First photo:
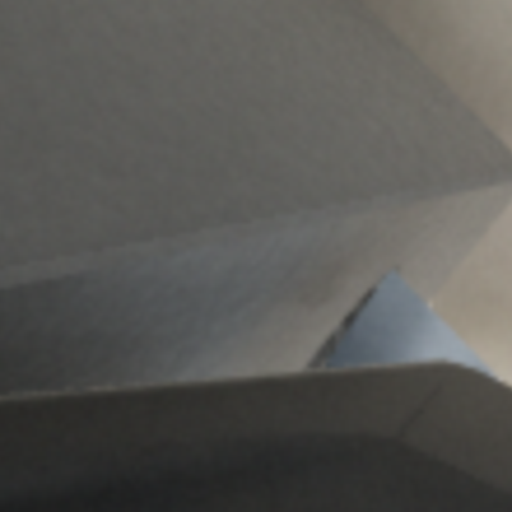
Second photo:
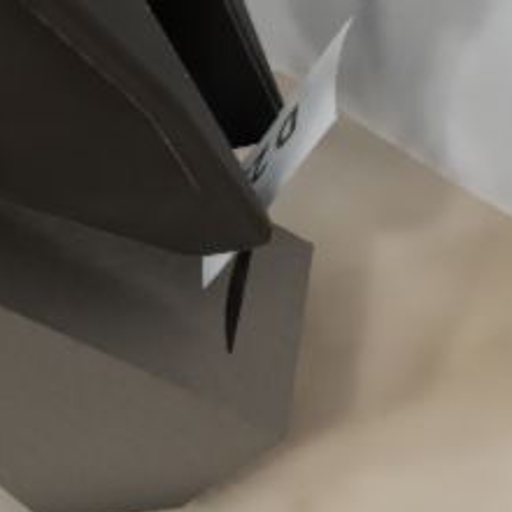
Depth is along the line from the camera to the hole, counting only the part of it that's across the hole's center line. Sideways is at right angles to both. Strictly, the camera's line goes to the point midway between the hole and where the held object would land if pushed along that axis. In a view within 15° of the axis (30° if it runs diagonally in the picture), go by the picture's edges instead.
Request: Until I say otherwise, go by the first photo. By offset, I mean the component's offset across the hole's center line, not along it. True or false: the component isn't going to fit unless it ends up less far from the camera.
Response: False
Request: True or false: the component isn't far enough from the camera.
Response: True
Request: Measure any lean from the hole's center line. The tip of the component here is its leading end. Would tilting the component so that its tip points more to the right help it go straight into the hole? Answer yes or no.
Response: no
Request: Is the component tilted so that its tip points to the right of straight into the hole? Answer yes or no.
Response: yes
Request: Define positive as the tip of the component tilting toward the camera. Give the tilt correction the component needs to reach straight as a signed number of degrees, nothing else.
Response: 6
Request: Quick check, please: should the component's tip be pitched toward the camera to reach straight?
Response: Yes
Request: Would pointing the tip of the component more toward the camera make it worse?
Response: No
